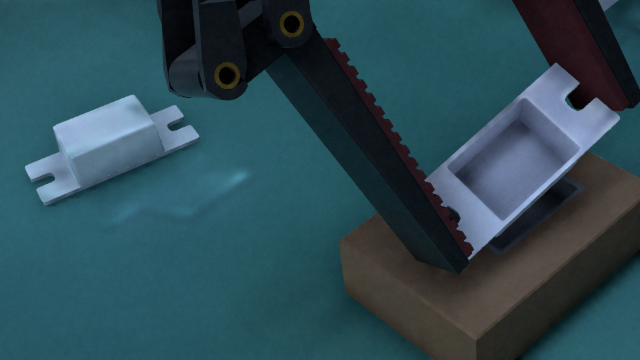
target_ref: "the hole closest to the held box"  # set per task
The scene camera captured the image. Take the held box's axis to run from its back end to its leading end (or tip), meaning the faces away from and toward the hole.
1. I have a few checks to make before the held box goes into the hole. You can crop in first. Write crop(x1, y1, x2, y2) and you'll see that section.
crop(350, 50, 640, 340)
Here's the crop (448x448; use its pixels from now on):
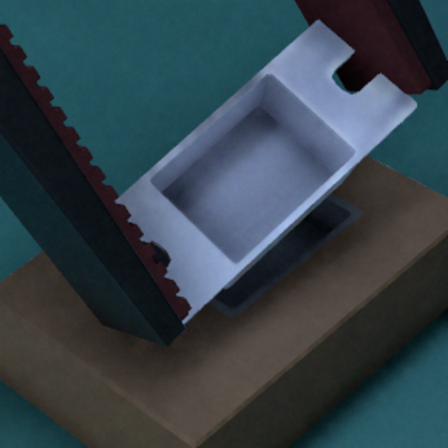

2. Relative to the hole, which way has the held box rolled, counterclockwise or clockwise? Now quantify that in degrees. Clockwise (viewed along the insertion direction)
Clockwise, 1.3 degrees

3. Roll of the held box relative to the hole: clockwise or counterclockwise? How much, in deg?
Clockwise, 1.3 degrees

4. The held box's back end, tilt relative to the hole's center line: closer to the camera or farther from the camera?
Closer

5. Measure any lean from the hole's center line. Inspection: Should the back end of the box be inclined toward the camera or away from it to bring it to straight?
The back end should be inclined 27.7° away from the camera.

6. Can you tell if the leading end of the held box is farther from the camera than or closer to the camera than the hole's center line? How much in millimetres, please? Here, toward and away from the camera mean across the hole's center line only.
Farther, 0.4 mm
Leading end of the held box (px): (241, 193)
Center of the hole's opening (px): (243, 230)
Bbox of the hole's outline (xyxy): [133, 158, 353, 309]
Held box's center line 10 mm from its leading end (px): (249, 175)
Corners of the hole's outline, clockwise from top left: (133, 246), (252, 158), (353, 213), (233, 309)
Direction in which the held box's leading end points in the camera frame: [0.04, 0.34, 0.94]
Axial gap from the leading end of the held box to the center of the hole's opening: 9.1 mm
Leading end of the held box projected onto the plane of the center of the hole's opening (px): (241, 228)
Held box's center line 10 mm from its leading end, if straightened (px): (242, 153)
